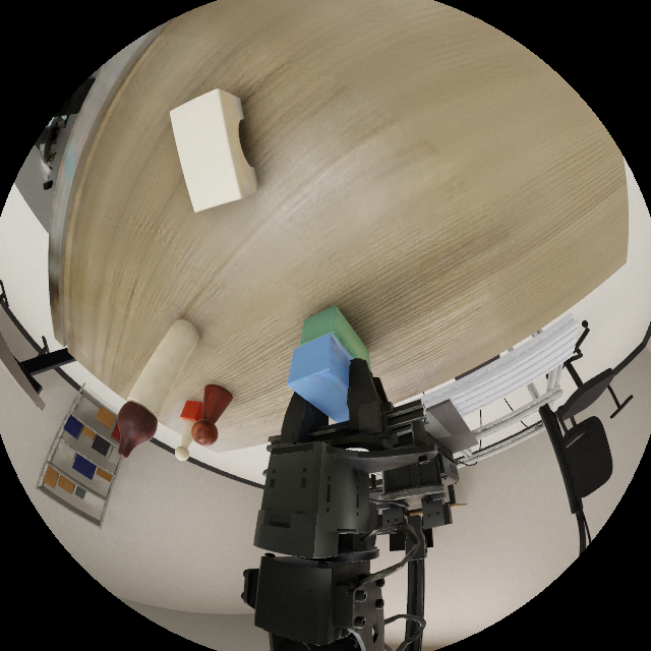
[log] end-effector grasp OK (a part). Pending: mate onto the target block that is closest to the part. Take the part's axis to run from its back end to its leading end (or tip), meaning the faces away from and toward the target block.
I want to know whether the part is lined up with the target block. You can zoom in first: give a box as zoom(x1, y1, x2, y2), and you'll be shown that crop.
zoom(240, 270, 390, 420)
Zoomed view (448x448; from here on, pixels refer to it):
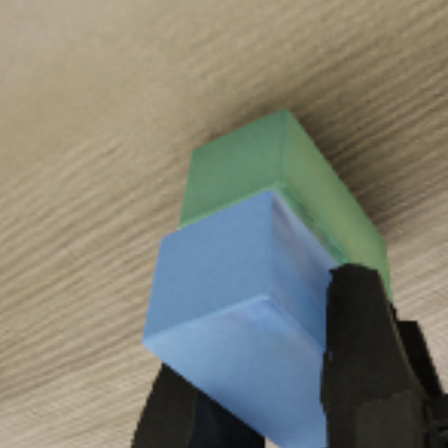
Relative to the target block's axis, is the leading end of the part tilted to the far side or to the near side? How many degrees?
0 deg
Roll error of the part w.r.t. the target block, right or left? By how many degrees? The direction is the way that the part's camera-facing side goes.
Right, 1 deg
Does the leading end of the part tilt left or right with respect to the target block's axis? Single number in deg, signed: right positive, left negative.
0
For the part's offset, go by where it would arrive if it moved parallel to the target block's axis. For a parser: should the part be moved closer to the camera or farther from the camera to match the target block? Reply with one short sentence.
It should be moved farther from the camera.
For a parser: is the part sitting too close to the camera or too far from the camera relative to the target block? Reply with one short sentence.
It is too close to the camera.
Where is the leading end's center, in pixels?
(291, 293)
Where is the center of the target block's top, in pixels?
(293, 280)
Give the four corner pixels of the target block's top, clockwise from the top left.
(171, 231), (276, 181), (399, 321), (305, 355)
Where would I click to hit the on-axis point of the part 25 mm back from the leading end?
(289, 386)
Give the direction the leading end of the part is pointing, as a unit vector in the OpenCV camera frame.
[0.04, -0.65, 0.76]
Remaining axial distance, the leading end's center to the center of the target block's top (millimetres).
11 mm
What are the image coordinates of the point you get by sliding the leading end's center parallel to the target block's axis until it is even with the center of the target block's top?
(291, 257)
